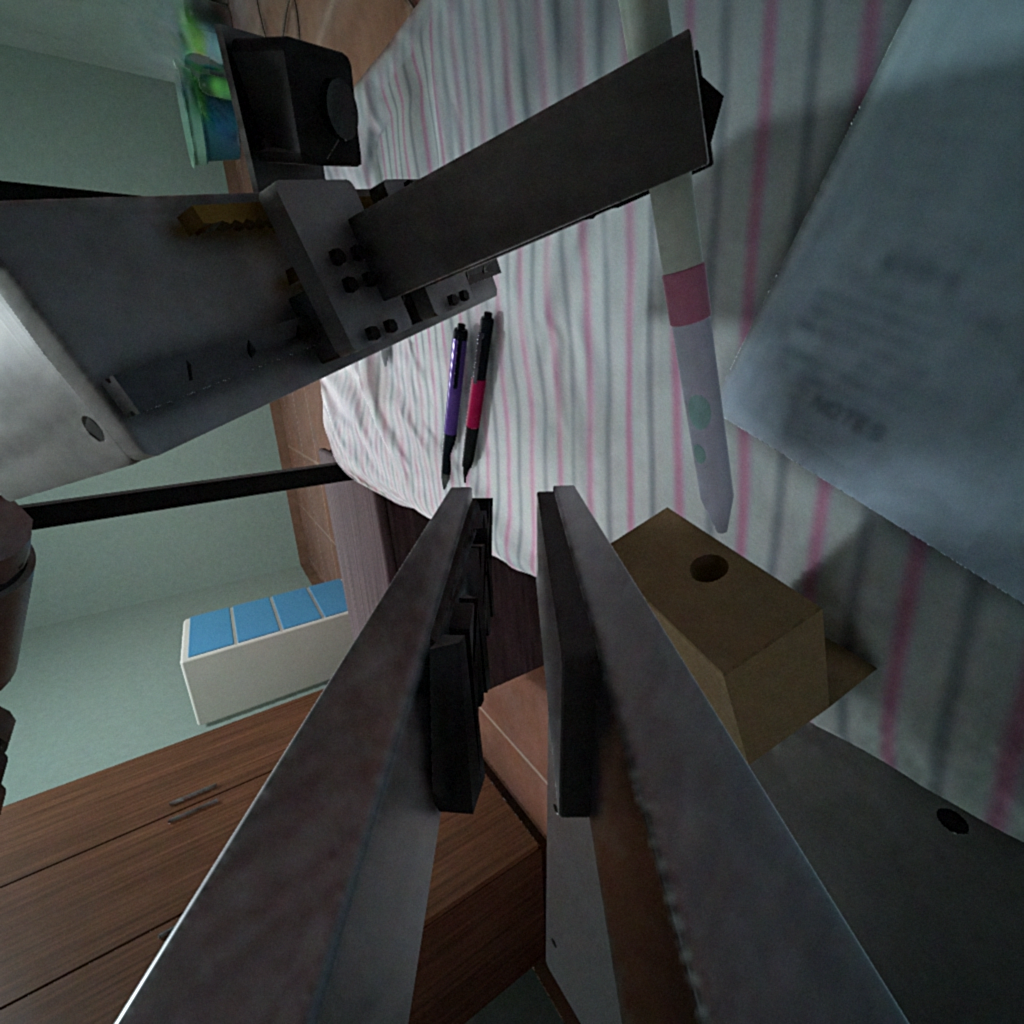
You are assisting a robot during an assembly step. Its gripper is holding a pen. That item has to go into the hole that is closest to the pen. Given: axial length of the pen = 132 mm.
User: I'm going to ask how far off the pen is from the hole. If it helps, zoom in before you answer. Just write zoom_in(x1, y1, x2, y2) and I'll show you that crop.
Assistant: zoom_in(640, 430, 870, 660)
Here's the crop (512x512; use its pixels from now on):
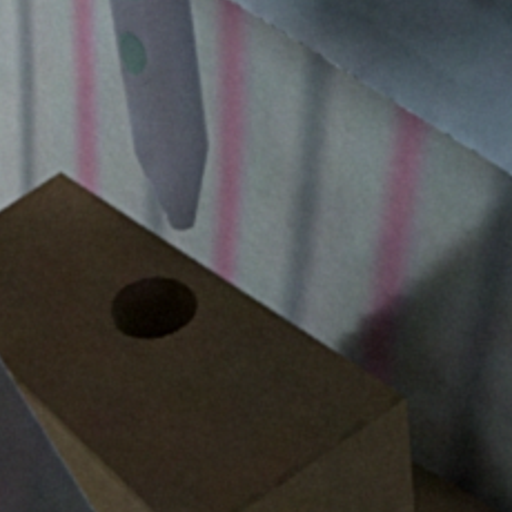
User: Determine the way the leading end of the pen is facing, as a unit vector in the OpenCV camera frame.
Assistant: [0.32, 0.84, 0.44]
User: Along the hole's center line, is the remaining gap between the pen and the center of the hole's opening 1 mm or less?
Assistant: no
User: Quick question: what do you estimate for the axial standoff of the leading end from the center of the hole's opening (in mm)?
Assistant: 8 mm
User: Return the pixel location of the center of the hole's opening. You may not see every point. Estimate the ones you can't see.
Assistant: (152, 307)
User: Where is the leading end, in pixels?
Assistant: (182, 224)
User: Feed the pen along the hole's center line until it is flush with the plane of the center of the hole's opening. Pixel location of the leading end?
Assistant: (191, 263)
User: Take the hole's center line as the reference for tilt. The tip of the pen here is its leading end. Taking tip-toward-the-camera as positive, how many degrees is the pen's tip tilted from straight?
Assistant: 9 degrees
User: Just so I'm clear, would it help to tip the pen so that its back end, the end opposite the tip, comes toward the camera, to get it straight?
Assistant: Yes
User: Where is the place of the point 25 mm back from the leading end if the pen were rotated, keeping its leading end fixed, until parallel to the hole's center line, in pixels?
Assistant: (150, 76)
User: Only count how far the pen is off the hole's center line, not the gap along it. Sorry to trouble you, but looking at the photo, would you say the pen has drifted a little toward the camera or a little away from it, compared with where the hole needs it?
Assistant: away
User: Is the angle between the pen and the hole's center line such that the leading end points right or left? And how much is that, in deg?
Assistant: left, 3°
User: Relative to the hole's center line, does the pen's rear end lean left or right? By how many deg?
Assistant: right, 3°
